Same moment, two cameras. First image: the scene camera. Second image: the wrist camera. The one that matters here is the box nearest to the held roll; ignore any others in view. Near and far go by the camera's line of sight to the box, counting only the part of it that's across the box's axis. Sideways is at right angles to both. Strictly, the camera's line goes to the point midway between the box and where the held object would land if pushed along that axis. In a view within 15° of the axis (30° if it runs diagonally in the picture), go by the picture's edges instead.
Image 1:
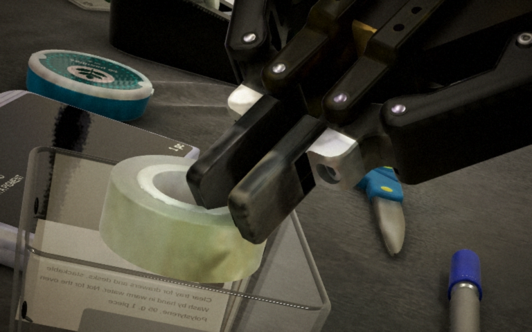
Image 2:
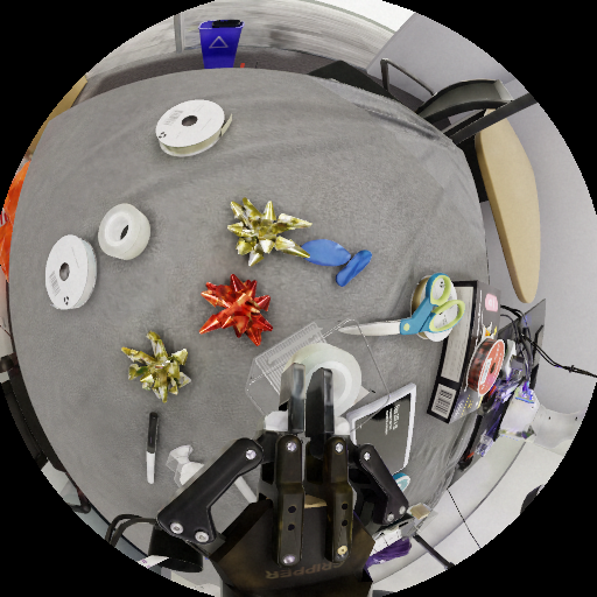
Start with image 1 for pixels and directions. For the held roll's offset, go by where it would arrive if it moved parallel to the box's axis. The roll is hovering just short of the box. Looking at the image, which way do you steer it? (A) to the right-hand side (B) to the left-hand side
B
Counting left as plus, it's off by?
-4.7 mm
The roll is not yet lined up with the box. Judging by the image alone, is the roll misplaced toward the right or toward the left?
Toward the right
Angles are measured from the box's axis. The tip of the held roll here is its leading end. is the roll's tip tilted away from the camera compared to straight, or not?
yes
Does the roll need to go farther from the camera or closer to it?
Farther from the camera, by 25.0 mm.
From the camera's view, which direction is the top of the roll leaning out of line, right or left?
Left
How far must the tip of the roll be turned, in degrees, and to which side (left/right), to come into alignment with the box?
2 degrees, left
